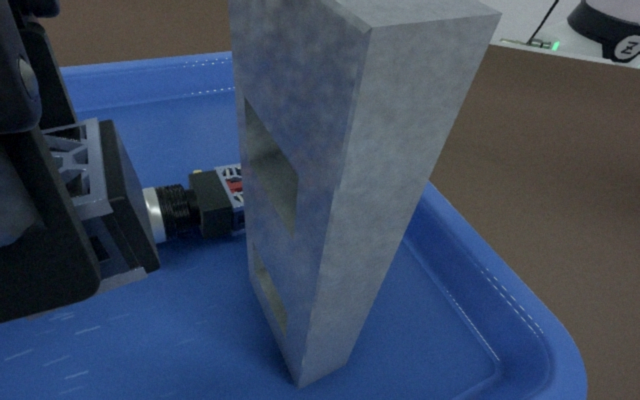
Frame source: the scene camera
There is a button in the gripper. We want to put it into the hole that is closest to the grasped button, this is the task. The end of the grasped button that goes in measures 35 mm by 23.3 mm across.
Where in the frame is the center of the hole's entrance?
[268, 167]
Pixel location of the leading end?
[135, 189]
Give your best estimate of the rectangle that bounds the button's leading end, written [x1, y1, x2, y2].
[112, 117, 162, 270]
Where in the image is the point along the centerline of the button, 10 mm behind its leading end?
[89, 202]
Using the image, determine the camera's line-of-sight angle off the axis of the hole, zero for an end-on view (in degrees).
74
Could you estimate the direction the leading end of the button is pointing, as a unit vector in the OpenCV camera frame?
[0.88, -0.32, 0.35]
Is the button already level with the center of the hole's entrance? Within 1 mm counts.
No
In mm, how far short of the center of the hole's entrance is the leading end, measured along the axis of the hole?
33 mm
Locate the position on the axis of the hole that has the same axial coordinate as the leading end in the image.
[139, 200]
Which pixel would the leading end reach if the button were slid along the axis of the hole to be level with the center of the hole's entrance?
[266, 157]
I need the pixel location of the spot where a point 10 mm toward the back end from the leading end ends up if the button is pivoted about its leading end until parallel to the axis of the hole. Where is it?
[88, 201]
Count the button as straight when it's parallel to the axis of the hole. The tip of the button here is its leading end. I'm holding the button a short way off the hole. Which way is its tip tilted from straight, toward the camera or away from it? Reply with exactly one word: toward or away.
toward
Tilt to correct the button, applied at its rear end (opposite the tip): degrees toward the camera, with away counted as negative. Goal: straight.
2°
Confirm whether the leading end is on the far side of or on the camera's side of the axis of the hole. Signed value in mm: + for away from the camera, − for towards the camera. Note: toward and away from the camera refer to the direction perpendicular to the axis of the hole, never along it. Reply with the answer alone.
-1
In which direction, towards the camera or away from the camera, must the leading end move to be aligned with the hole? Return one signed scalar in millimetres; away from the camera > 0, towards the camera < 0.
1
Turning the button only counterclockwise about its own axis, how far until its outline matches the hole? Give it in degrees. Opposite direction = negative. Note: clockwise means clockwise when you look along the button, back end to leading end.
-8
